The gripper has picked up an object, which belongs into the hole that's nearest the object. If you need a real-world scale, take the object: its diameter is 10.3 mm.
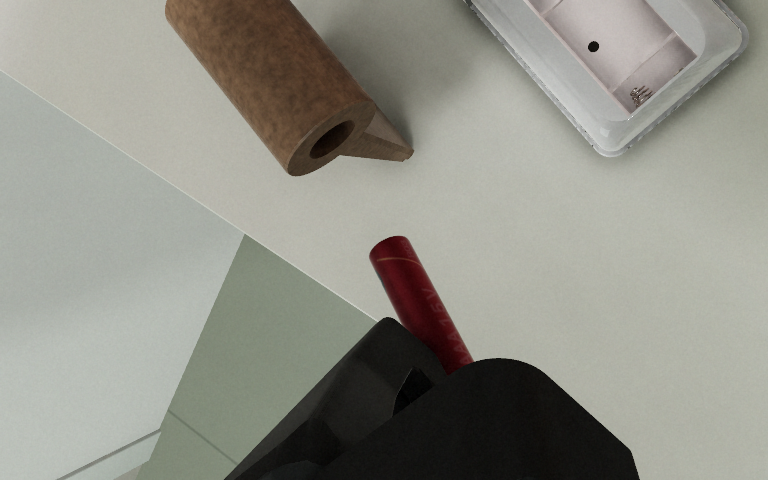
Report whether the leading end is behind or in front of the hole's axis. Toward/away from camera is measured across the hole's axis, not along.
in front
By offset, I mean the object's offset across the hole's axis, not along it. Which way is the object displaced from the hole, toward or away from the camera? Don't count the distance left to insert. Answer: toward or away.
toward
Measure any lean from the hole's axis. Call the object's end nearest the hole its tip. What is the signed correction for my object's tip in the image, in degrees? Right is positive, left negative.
-10°
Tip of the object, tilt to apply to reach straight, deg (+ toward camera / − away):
18°
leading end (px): (386, 244)
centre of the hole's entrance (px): (332, 139)
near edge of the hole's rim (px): (326, 132)
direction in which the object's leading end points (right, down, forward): [-0.41, -0.78, 0.47]
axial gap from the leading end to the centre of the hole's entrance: 0.0294 m
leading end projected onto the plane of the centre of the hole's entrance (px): (308, 147)
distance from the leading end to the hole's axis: 0.0085 m
